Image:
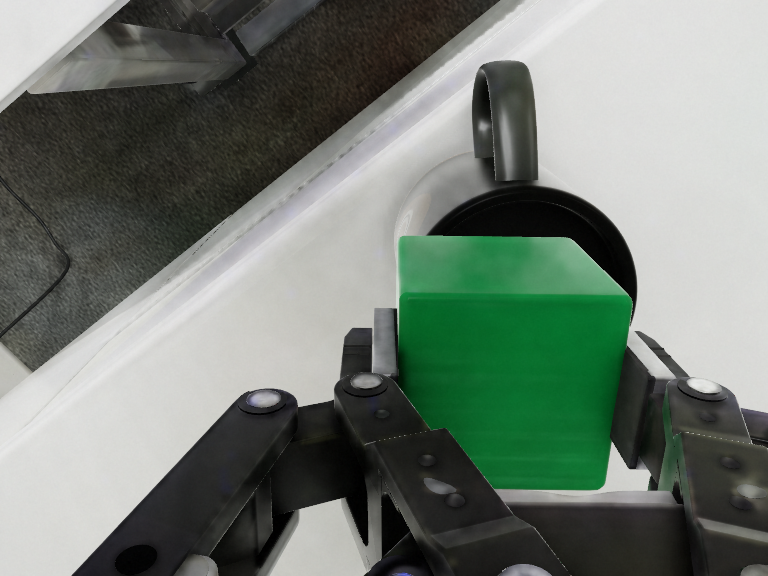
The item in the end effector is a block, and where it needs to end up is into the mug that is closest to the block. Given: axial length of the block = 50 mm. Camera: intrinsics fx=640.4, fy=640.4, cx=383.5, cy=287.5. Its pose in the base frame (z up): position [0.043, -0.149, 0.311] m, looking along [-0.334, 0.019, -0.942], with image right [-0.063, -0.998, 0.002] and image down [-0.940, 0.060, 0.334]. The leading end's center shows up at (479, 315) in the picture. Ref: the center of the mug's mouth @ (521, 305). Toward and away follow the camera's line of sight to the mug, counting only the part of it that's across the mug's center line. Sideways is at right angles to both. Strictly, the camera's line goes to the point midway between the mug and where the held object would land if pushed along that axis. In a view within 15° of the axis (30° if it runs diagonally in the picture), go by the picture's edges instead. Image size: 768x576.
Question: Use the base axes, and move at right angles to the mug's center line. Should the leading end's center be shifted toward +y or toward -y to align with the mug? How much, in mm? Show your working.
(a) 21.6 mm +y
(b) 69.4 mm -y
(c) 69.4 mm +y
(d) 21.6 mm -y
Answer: Move to the right ≈ 13.7 mm, along [0.40, -0.92, 0.00]
Move further from the camera ≈ 22.4 mm, along [-0.92, -0.40, 0.00]
y: 13.7 × -0.92 + 22.4 × -0.4 = -21.6 mm
Final answer: d
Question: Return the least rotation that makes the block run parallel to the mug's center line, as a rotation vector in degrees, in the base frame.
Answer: [1, 0, 0]
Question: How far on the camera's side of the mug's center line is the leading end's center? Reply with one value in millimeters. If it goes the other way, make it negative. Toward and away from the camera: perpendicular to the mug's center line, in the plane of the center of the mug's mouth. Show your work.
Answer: Leading end at (479, 315), mug at (521, 305)
Gap along the axis ≈ 44.4 mm
Pushed straight in, it lands at (461, 269)
Its miss has a component of 57.2 px nearer to the camera
Scale that way ≈ 2.56 px/mm
Offset = 57.2 / 2.56 = 22.3 mm
Final answer: 22.3
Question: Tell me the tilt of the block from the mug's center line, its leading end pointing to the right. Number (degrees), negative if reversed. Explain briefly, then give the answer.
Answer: Leading end at (479, 315)
50 mm back along its center line: (509, 401)
If it were straight, that would be at (511, 400)
The difference has a component of 2.6 px to the left
At about 4.52 px/mm, that's 2.6 / 4.52 = 0.6 mm
Its back end leans asin(0.6 / 50) = 1° that way, so its leading end points to the right
Final answer: 1
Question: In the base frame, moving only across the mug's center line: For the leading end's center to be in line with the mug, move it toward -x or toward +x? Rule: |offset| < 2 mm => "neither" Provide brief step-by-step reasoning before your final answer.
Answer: Move to the right ≈ 13.7 mm, along [0.40, -0.92, 0.00]
Move further from the camera ≈ 22.4 mm, along [-0.92, -0.40, 0.00]
x: 13.7 × 0.4 + 22.4 × -0.92 = -15.1 mm
Final answer: -x
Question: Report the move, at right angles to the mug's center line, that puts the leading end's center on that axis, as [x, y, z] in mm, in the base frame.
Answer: [-15.1, -21.4, 0.0]
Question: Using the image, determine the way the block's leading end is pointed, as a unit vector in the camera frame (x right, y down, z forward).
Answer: [0.01, -0.34, 0.94]
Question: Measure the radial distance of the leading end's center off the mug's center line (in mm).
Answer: 26.2 mm
